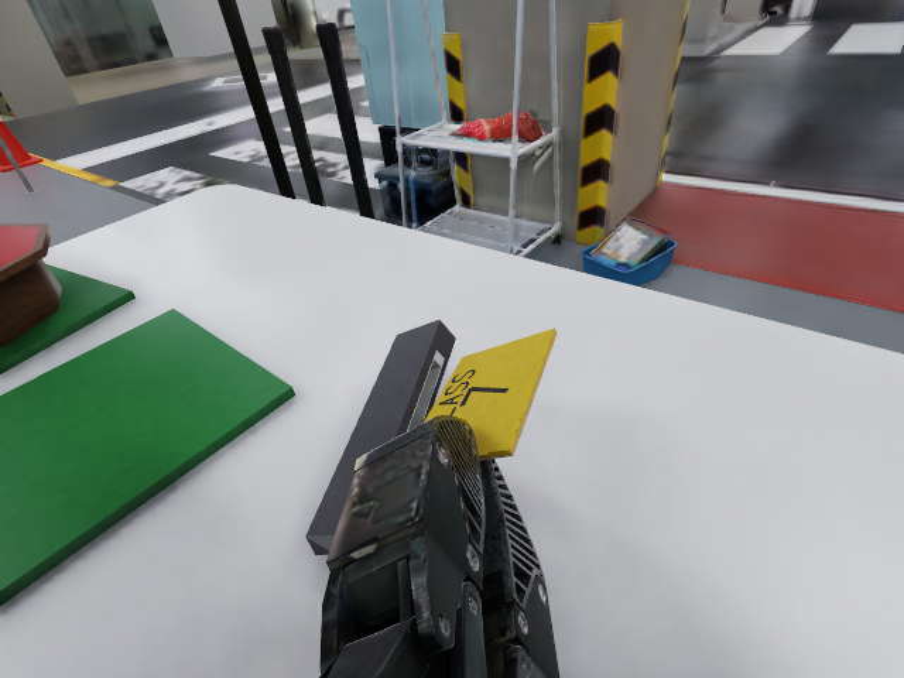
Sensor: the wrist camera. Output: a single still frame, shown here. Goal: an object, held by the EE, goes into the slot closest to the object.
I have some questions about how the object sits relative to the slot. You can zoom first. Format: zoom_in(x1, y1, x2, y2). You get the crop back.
zoom_in(250, 250, 610, 610)
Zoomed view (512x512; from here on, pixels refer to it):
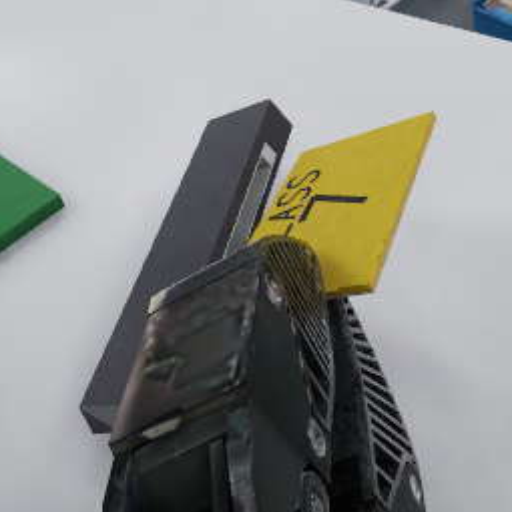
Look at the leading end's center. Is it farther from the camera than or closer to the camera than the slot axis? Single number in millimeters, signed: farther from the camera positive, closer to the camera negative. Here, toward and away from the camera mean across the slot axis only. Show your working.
Leading end at (263, 224), slot at (234, 252)
Gap along the axis ≈ 10.6 mm
Pushed straight in, it lands at (237, 230)
Its miss has a component of 7.5 px farther from the camera
Scale that way ≈ 2.16 px/mm
Offset = 7.5 / 2.16 = 3.5 mm
=> 3.5
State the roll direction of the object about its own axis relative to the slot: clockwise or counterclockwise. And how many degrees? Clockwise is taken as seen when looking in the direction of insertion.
13° clockwise
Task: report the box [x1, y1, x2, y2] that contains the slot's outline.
[185, 155, 271, 373]
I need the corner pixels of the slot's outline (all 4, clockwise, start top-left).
(261, 155), (271, 166), (199, 373), (185, 362)
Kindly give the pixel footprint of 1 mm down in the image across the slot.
3.3
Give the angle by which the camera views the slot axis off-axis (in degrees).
48
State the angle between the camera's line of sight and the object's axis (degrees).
51
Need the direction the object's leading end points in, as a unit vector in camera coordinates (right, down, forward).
[-0.78, 0.27, 0.57]
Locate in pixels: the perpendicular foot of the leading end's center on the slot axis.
(260, 246)
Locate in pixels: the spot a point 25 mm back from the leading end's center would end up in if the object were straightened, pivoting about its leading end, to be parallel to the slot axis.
(330, 209)
